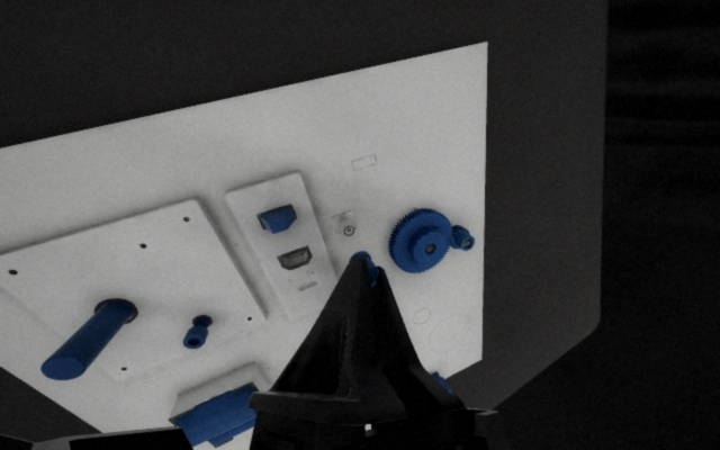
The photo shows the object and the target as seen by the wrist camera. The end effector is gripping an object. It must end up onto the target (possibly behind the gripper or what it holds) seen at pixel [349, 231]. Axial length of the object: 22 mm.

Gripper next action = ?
Tilt the object's rear end 5° to the left and 10° toward the top of the picture, pivoting on its leading end. Move the object 0.17 cm to the right and 0.77 cm toward the top of the picture. Then push it straight on.
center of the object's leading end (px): [359, 259]
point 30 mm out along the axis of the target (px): [362, 249]
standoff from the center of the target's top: 2.92 cm
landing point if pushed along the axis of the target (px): [347, 240]
